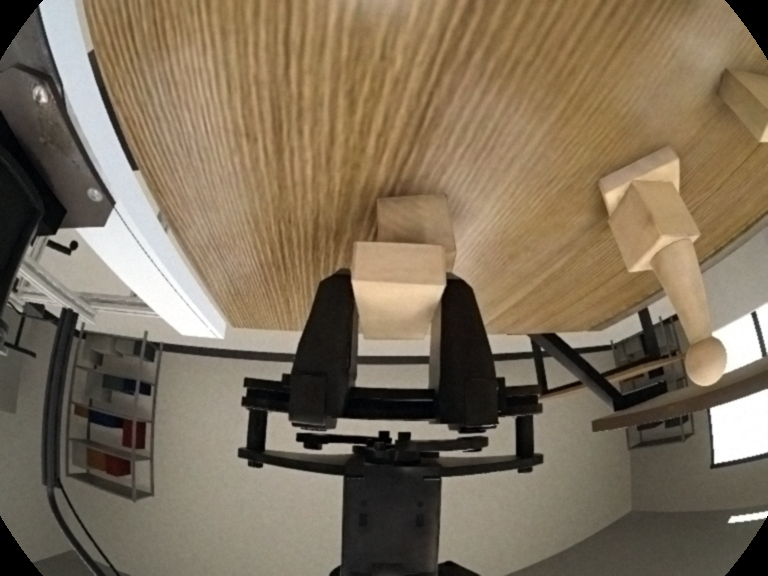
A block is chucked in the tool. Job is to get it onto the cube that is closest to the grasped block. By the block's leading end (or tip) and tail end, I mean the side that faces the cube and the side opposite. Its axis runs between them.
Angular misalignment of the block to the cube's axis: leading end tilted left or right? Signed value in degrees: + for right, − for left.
4
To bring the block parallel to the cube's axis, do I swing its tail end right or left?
right
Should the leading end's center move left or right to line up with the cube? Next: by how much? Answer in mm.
right, 9 mm
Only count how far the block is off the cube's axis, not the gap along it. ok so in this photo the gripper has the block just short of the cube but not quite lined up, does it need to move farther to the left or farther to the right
farther to the right
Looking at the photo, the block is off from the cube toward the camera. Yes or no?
Yes
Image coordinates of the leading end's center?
[396, 284]
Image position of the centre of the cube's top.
[417, 274]
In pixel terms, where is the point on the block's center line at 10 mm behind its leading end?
[395, 308]
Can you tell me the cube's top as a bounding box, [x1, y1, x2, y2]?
[378, 251, 458, 292]
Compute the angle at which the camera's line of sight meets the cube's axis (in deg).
62 degrees
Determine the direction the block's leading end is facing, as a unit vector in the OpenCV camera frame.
[0.03, -0.90, 0.43]
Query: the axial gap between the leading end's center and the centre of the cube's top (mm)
5 mm
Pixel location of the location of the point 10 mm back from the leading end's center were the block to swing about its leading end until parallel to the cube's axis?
[397, 307]
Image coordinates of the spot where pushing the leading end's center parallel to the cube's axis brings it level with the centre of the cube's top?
[395, 273]
